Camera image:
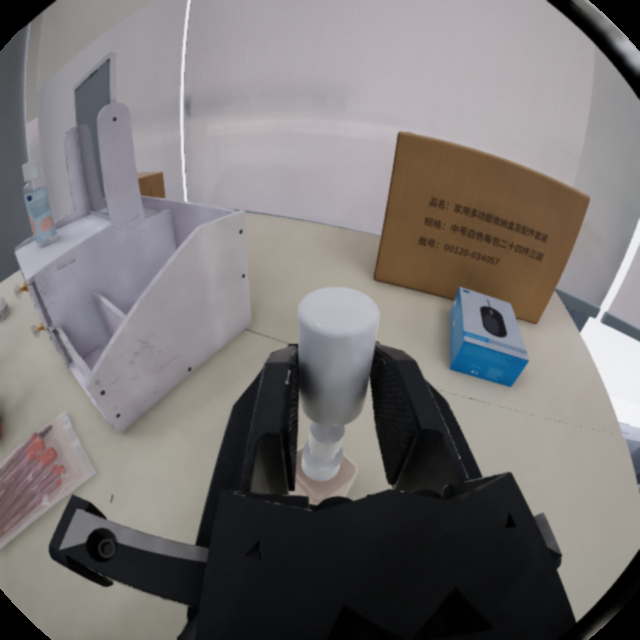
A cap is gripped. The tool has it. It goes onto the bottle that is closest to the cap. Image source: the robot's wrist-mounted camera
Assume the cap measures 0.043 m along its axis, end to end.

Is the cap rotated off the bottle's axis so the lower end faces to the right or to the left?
right

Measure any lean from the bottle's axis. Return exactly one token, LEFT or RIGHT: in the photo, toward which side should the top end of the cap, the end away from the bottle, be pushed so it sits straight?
RIGHT

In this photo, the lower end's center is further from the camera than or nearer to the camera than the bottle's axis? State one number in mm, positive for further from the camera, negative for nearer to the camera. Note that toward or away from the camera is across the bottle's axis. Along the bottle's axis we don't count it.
2.1

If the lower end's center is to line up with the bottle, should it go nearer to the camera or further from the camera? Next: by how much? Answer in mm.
2.1 mm nearer

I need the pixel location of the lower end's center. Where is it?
[332, 400]

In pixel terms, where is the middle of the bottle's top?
[327, 427]

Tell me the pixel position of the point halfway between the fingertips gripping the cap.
[332, 348]

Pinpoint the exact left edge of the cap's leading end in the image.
[300, 395]

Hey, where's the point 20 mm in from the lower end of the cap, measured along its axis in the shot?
[335, 363]

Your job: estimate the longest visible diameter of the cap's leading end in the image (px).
64

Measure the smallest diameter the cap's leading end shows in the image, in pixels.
50

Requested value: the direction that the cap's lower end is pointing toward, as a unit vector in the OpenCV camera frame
[-0.02, 0.80, 0.59]

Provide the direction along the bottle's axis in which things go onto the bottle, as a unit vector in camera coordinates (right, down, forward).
[-0.08, 0.79, 0.61]

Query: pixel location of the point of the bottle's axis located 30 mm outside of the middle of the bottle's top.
[336, 381]

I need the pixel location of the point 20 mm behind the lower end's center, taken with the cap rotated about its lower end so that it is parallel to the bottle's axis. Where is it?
[338, 363]

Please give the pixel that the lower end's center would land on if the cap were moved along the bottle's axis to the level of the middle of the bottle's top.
[327, 423]
